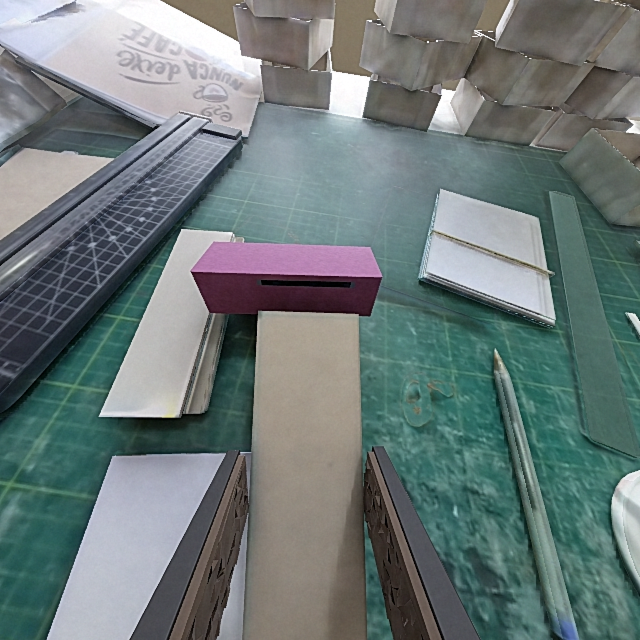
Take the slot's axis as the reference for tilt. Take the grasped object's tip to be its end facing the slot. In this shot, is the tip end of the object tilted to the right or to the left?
It's tilted to the left.
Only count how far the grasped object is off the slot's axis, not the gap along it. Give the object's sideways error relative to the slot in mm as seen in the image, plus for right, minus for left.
+2 mm
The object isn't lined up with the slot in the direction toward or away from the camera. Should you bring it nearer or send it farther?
Nearer
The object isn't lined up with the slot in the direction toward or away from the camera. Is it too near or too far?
Too far
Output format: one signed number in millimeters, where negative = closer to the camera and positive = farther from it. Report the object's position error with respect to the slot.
2
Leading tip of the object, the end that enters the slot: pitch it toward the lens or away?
Away
